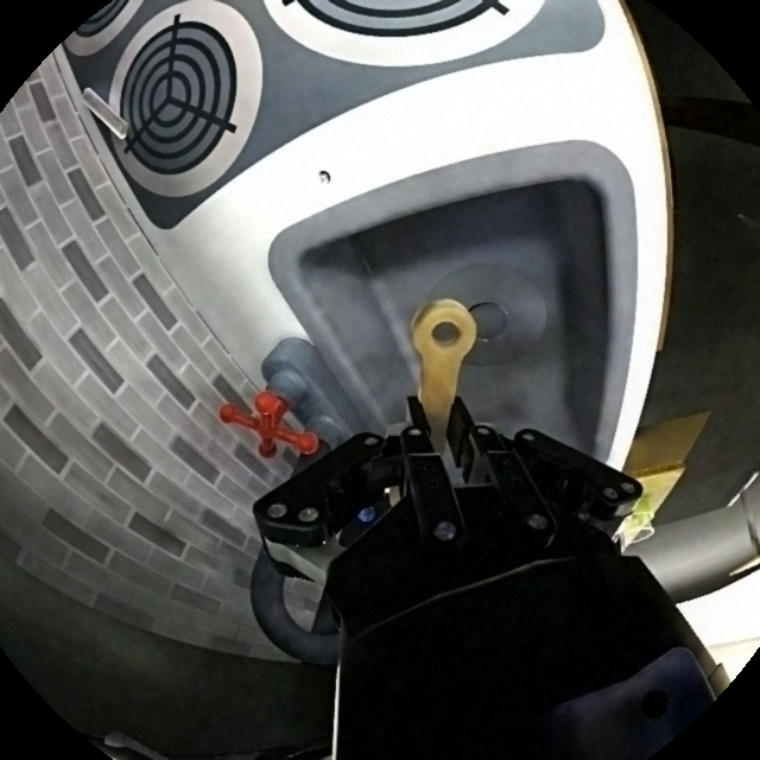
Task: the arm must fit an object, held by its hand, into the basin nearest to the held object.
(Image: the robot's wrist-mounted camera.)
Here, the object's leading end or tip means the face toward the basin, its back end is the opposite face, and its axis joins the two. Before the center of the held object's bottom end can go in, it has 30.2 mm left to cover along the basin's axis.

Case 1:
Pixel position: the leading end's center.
(432, 434)
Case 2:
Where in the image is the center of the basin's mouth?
(485, 388)
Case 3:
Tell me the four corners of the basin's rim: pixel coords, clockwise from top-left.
(283, 259), (603, 170), (591, 466), (420, 481)
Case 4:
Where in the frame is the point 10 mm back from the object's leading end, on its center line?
(435, 445)
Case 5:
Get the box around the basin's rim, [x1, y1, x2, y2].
[283, 170, 603, 481]
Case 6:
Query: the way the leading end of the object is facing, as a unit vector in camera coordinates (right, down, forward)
[-0.02, -0.51, 0.86]
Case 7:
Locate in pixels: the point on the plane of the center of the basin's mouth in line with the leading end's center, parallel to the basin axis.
(437, 396)
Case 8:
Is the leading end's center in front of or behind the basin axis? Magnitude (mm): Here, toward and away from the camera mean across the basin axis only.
behind, 9.7 mm
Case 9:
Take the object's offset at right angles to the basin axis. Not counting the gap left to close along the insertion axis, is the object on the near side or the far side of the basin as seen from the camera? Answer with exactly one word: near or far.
far
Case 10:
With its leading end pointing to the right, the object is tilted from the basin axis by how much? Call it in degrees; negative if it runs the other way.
-15
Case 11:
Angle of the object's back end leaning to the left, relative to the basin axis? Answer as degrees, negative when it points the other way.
-15
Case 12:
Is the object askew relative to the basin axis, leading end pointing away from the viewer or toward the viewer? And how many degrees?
away, 13°
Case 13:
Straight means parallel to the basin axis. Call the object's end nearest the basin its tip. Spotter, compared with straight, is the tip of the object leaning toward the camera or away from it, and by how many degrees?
Away from the camera, 13°
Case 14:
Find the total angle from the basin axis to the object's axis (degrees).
20°
